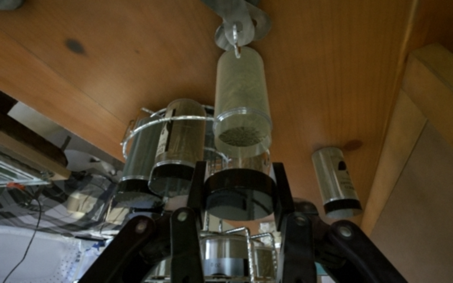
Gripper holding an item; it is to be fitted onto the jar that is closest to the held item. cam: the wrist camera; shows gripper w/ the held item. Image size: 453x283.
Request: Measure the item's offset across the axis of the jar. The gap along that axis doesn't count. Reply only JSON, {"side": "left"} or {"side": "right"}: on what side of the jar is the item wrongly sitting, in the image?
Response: {"side": "left"}
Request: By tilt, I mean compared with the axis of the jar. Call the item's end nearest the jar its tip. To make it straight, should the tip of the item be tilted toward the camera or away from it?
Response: The tip should be tilted 7° toward the camera.
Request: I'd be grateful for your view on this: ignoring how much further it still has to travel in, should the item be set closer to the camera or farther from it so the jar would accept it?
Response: closer
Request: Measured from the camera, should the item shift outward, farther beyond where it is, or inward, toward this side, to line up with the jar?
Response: Inward
